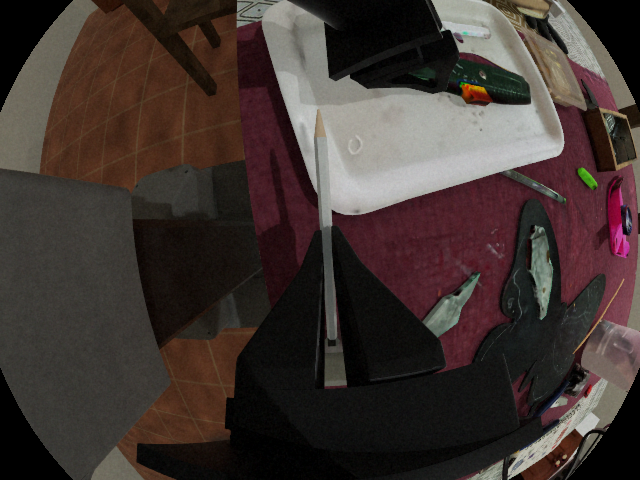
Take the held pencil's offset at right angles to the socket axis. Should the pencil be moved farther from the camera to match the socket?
No
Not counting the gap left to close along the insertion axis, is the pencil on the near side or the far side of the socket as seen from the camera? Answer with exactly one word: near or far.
far
